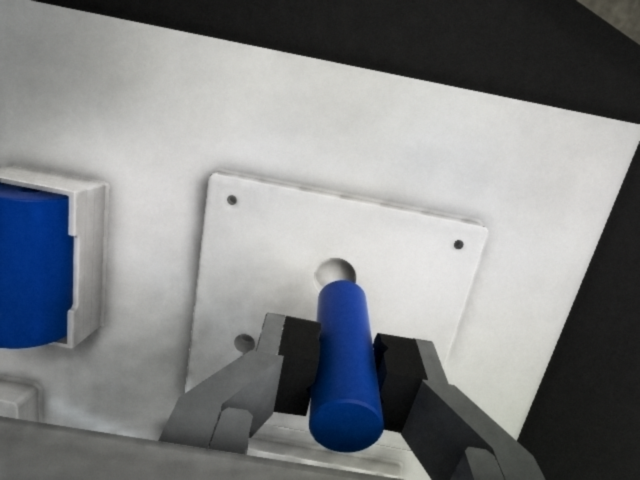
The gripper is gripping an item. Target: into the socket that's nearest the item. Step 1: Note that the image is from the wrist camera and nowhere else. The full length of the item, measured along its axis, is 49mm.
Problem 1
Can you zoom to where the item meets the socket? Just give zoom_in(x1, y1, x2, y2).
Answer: zoom_in(200, 160, 500, 460)
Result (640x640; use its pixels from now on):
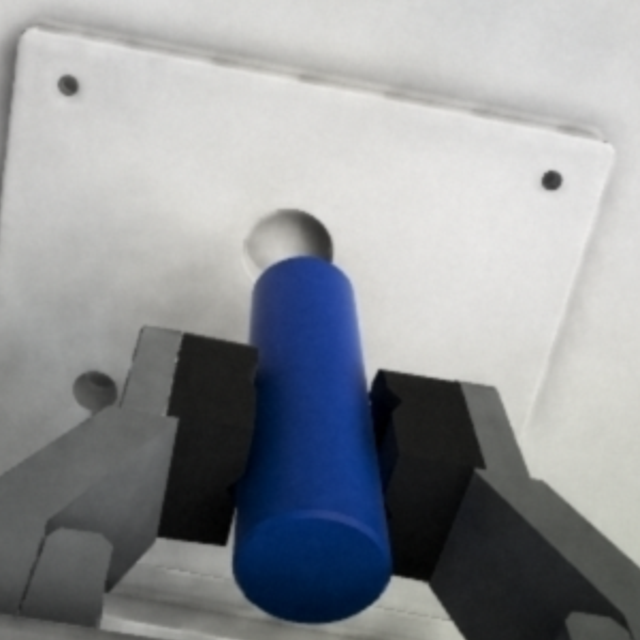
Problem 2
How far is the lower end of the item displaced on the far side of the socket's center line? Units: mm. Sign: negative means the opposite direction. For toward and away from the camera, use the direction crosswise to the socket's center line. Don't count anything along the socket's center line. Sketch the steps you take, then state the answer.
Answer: Leading end at (303, 299), socket at (287, 252)
Gap along the axis ≈ 29.5 mm
Pushed straight in, it lands at (299, 234)
Its miss has a component of 17.9 px nearer to the camera
Scale that way ≈ 4.93 px/mm
Offset = 17.9 / 4.93 = 3.6 mm
Final answer: -3.6
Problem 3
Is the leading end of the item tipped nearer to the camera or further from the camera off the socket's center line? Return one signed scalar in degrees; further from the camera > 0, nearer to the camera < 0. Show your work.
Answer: If it were straight, the item would be seen about 25° from end-on
It's seen about 33° from end-on
Its back end leans 33 - 25 = 8° further from the camera, so its leading end points nearer to the camera
Final answer: -8
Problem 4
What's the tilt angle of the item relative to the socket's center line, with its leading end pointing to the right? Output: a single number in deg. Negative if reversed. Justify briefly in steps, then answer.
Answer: Leading end at (303, 299)
30 mm back along its center line: (307, 437)
If it were straight, that would be at (308, 405)
The difference has a component of 1.4 px to the left
At about 8.33 px/mm, that's 1.4 / 8.33 = 0.2 mm
Its back end leans asin(0.2 / 30) = 0° that way
Final answer: 0
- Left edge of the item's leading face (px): (251, 300)
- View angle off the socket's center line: 21°
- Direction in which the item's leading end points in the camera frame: [0.03, -0.41, 0.91]
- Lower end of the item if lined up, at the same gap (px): (288, 321)
